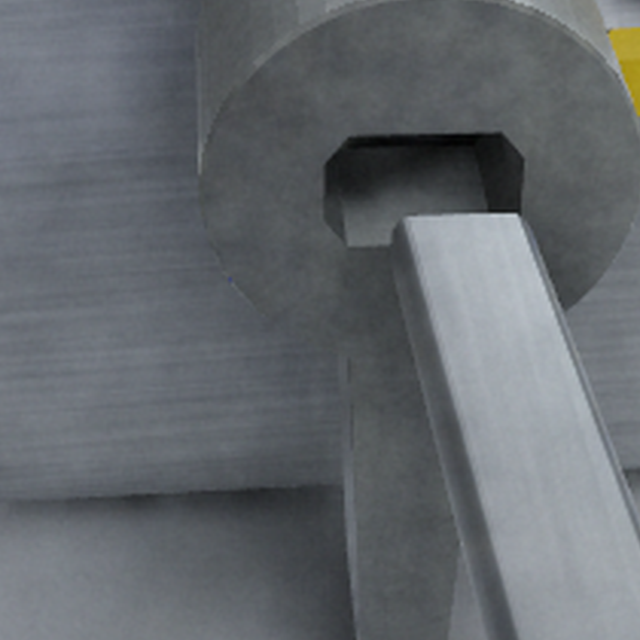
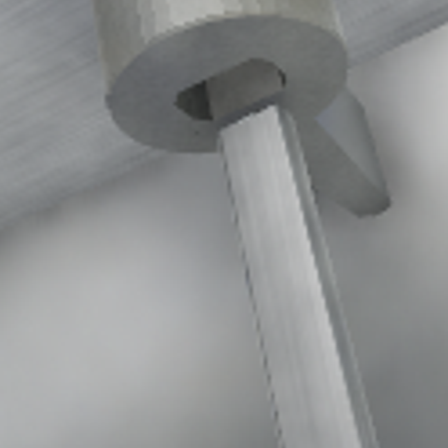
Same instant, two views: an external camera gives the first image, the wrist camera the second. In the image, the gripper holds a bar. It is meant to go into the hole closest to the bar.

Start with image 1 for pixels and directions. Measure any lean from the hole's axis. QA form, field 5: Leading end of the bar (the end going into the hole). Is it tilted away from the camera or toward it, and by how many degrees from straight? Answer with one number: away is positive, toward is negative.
4.7°
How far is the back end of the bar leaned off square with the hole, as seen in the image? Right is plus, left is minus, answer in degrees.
3.0°
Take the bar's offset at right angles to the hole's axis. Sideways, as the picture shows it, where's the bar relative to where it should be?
Too far right
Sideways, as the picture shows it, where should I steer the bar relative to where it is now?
Further left
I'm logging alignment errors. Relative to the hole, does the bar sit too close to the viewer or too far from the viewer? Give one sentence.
It sits too far from the viewer.
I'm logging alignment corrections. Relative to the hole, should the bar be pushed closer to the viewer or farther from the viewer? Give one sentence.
It should be pushed closer to the viewer.
